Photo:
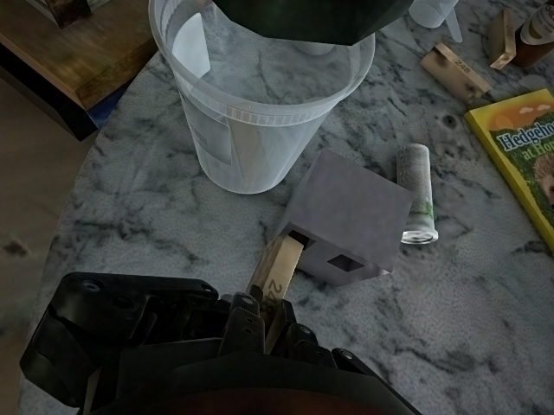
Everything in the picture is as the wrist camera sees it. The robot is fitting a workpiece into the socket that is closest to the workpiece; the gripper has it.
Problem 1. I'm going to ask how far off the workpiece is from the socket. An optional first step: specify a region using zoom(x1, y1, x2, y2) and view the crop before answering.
zoom(210, 190, 340, 320)
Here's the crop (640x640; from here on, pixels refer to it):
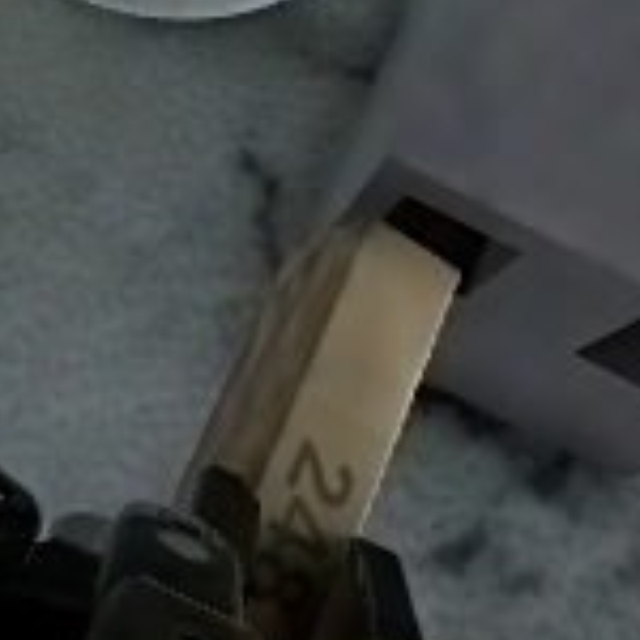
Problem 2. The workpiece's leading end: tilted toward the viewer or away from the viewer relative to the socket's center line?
Away
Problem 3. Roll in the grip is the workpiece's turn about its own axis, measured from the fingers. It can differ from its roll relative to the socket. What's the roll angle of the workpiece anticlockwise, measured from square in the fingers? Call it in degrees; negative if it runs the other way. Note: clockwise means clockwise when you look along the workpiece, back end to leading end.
-14
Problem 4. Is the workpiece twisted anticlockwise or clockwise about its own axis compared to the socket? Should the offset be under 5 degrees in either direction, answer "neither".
Clockwise
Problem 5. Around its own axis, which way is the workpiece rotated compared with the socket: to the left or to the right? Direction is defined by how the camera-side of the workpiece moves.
Right
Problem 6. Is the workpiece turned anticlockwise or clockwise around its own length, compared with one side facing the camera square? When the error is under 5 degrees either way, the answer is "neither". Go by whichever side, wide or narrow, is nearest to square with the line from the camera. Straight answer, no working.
Clockwise
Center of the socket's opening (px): (436, 249)
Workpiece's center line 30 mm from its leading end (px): (275, 474)
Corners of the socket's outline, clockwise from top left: (405, 193), (524, 253), (463, 298), (358, 246)
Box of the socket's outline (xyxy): [358, 193, 524, 298]
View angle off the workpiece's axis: 67 degrees
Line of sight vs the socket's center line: 71 degrees
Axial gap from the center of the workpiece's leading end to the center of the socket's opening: 5.3 mm
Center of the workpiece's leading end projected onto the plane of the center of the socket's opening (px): (386, 225)
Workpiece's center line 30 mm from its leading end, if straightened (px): (271, 478)
